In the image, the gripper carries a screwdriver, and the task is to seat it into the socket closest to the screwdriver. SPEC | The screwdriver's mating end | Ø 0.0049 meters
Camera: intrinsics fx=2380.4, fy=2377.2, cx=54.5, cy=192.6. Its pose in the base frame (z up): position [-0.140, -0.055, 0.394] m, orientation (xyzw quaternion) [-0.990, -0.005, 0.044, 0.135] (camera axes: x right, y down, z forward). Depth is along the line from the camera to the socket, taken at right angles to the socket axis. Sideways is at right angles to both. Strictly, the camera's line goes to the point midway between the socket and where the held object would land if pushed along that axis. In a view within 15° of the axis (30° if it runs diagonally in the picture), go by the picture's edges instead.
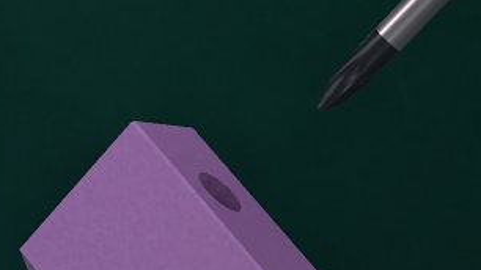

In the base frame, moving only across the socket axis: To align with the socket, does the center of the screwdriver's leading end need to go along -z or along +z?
-z

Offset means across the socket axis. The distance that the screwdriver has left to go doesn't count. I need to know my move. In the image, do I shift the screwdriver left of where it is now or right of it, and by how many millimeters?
Left of it, 2.7 mm

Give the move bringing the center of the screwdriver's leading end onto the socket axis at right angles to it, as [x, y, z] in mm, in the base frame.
[-1.3, 3.4, -2.4]

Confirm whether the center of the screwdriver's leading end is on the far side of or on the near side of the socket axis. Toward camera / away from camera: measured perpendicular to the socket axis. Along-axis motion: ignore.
Near side

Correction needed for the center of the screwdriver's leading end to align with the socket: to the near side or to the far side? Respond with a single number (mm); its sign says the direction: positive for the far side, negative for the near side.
+3.4

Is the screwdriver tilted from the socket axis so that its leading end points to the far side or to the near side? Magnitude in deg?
Near side, 7 deg

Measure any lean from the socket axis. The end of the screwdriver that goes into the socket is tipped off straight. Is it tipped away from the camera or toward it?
toward

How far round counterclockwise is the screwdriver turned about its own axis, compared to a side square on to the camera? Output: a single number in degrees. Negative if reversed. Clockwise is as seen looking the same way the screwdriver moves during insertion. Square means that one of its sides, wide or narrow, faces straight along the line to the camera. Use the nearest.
-21

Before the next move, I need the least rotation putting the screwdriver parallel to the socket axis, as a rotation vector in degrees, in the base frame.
[5, -6, 0]
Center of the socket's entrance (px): (220, 191)
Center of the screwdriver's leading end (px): (320, 109)
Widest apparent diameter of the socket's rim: 55 px
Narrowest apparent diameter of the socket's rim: 17 px
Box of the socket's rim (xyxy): [198, 172, 241, 211]
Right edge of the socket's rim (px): (240, 210)
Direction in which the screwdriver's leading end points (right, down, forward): [-0.67, 0.70, 0.24]
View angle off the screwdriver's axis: 82 deg
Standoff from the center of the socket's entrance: 20.7 mm
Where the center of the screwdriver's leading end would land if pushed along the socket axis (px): (228, 209)
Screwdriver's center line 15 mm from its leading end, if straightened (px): (389, 33)
